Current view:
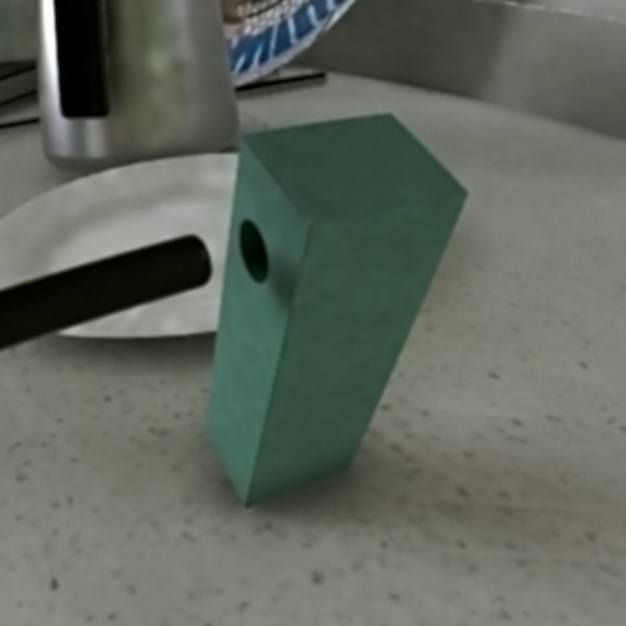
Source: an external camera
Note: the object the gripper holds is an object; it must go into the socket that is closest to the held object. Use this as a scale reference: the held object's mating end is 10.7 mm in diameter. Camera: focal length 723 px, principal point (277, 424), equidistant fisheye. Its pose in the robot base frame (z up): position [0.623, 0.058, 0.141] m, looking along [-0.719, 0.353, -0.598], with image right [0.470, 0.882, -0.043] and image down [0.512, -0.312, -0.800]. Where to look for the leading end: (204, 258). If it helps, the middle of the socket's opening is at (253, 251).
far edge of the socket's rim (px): (241, 254)
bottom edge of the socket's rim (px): (261, 284)
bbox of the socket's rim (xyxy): [238, 219, 268, 283]
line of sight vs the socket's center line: 67 degrees
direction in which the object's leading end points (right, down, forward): [0.87, -0.33, 0.37]
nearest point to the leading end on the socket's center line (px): (202, 264)
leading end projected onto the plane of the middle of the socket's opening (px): (255, 245)
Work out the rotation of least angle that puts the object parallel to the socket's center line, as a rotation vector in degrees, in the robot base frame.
[0, 0, -1]
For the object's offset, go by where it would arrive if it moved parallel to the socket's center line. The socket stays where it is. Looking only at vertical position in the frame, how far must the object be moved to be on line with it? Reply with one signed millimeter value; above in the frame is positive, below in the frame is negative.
-1.1 mm
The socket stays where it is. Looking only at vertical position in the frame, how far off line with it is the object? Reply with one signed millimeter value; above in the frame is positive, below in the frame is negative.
+1.1 mm
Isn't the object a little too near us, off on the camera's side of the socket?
Yes
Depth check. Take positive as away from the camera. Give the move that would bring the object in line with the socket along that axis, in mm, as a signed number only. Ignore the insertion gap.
+2.1
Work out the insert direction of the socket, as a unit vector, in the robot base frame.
[0.00, 1.00, 0.00]
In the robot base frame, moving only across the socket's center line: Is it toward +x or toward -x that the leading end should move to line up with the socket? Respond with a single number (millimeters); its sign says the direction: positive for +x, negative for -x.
-1.4
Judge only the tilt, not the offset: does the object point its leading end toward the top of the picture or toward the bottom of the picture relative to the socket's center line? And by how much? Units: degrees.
up, 1 degree
